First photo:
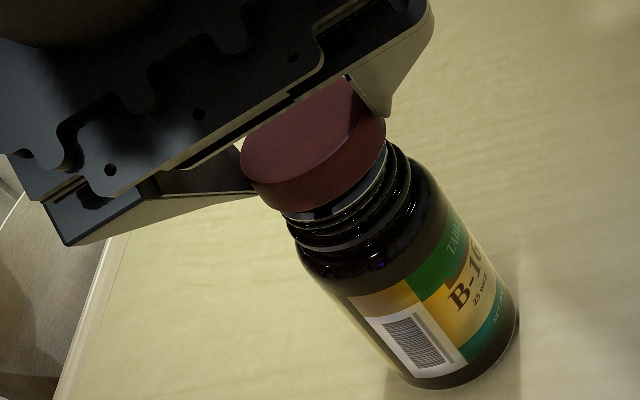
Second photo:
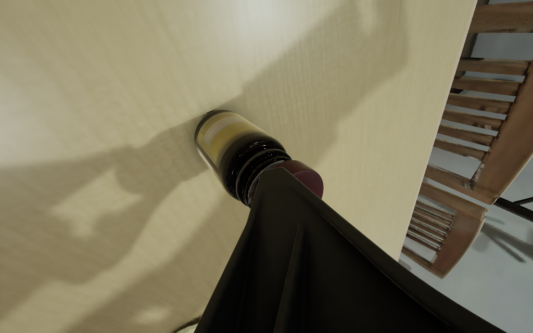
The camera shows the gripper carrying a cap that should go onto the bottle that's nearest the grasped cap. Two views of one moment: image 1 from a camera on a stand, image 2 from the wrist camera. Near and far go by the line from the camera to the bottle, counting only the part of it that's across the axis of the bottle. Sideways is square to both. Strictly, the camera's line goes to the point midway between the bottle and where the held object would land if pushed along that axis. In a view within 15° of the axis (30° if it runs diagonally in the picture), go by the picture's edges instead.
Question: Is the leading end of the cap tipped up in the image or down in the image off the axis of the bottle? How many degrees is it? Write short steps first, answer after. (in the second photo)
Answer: Leading end at (282, 193)
10 mm back along its center line: (294, 203)
If it were straight, that would be at (293, 204)
The difference has a component of 1.0 px up in the image
At about 1.93 px/mm, that's 1.0 / 1.93 = 0.5 mm
Its tail end leans asin(0.5 / 10) = 3° that way, so its leading end points down in the image
=> 3° down

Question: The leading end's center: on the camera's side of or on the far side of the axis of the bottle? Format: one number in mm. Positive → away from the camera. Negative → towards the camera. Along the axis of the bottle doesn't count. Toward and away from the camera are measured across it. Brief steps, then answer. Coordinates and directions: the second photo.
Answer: The second photo: leading end at (282, 193), bottle at (277, 189)
The first photo: leading end at (321, 156), bottle at (327, 167)
Let g be the gap along the axis, d the offset away from the second photo's camera, and s the offset downward in the second photo
s ≈ -0.5 mm
In the second photo it looks 3.7 mm out along the axis: 0.76 g + 0.65 d = 3.7
In the first photo it looks 0.6 mm across the axis (right is positive): 0.98 d - 0.21 s = 0.6
Solving: g = 4.4 mm, d = 0.5 mm
=> +0.5
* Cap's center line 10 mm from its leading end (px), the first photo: (303, 131)
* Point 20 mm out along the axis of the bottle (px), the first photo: (291, 120)
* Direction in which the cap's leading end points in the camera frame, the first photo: [0.50, 0.64, 0.59]
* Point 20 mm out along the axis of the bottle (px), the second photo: (299, 211)
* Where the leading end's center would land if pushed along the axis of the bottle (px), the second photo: (278, 189)
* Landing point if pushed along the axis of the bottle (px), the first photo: (328, 165)

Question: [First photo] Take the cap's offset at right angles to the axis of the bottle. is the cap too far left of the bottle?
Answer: no

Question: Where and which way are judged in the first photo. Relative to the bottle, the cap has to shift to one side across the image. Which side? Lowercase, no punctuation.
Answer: left
